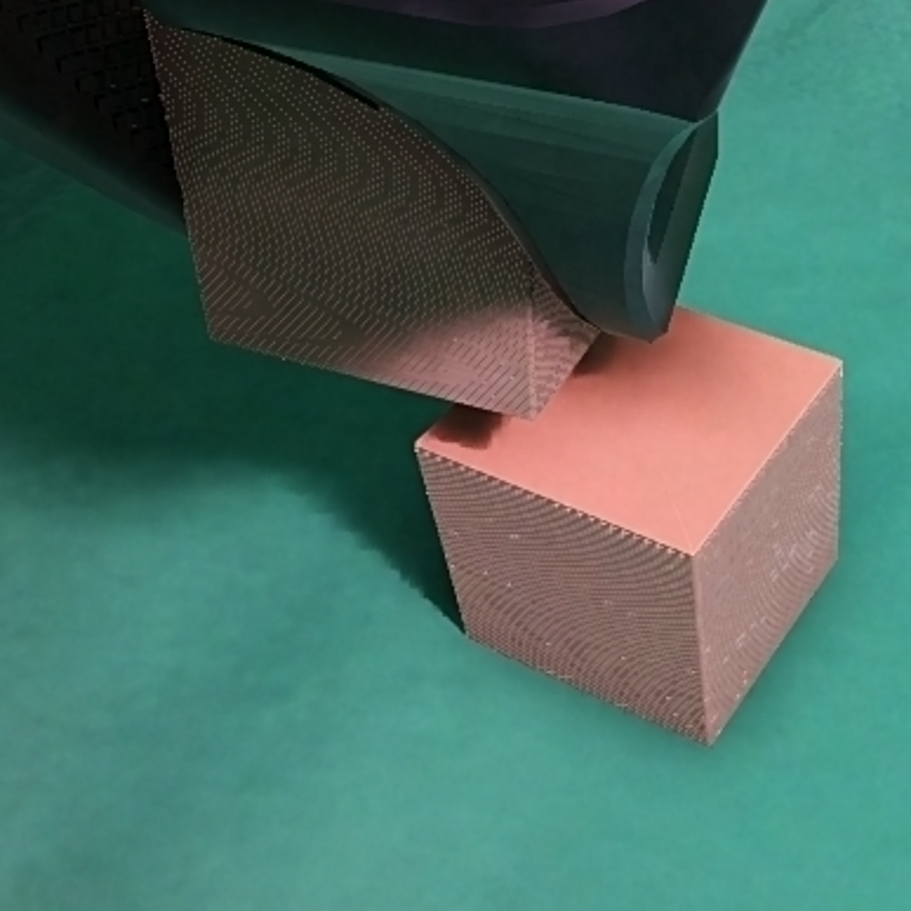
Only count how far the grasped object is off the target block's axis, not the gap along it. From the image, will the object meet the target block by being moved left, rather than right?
No
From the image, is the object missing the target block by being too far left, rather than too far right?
Yes
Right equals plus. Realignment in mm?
15.8 mm
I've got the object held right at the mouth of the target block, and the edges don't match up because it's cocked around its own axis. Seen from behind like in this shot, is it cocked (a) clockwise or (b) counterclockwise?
b
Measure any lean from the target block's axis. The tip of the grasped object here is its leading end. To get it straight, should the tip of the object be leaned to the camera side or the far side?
Lean it 5.3° to the far side.
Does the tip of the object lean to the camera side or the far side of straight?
It leans to the camera side, by 5.3°.
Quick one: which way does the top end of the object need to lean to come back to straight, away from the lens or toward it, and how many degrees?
Toward the lens, 5.3°
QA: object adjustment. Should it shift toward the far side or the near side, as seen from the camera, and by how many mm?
Near side, 7.9 mm
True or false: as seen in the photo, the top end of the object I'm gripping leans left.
False
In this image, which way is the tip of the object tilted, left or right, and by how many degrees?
Left, 7.2 degrees
